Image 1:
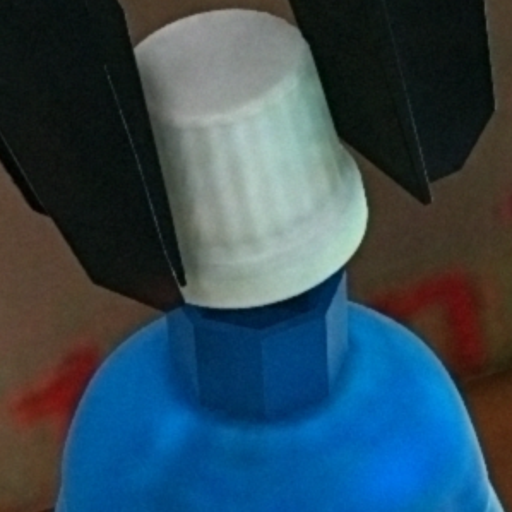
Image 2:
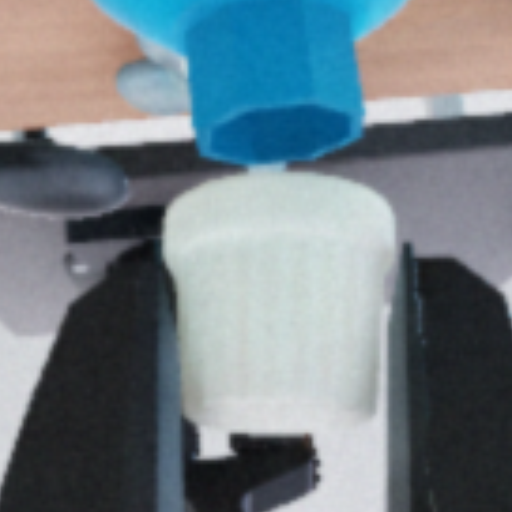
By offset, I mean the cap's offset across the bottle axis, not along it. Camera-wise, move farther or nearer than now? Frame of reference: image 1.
Farther
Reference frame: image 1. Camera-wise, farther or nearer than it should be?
Nearer
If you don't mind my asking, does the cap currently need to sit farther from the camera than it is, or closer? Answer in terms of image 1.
farther
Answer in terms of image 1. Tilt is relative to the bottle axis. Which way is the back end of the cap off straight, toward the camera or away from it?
Away from the camera, by 2.9°.
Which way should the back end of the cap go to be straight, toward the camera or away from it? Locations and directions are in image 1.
Toward the camera, by 2.9°.
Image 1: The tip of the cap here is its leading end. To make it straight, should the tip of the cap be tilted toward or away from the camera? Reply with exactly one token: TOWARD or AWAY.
AWAY
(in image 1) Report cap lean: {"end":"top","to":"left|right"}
{"end":"top","to":"left"}
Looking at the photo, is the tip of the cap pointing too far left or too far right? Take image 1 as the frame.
It's pointing too far right.
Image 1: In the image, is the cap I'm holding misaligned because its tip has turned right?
Yes
